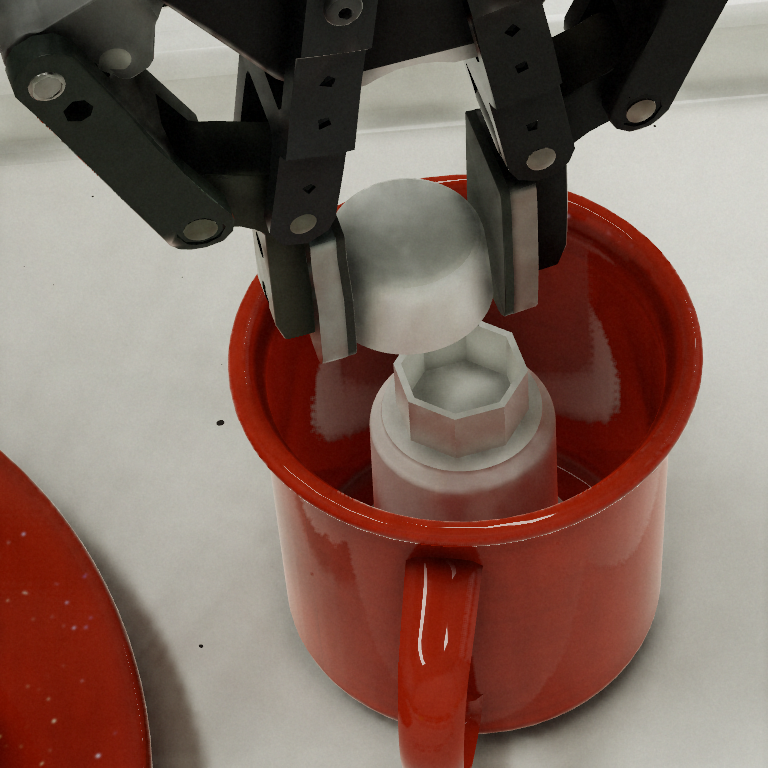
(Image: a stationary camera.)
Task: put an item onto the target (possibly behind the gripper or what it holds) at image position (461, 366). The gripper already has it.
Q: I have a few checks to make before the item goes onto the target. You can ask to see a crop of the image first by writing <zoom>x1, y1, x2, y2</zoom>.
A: <zoom>240, 120, 680, 560</zoom>
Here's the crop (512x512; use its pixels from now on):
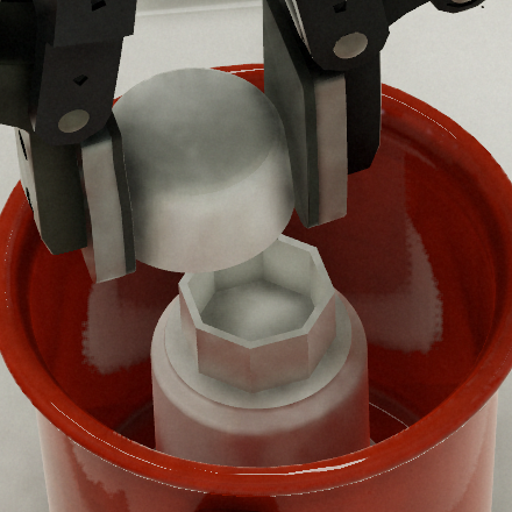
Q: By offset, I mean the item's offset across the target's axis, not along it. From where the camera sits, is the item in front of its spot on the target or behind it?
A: in front
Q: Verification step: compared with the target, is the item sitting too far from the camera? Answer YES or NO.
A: NO
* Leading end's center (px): (196, 195)
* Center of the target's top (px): (258, 287)
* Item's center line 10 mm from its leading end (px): (193, 155)
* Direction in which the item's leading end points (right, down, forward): [0.06, 0.62, 0.79]
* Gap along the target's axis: 29.9 mm
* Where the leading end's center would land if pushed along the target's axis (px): (203, 311)
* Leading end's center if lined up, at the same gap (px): (253, 170)
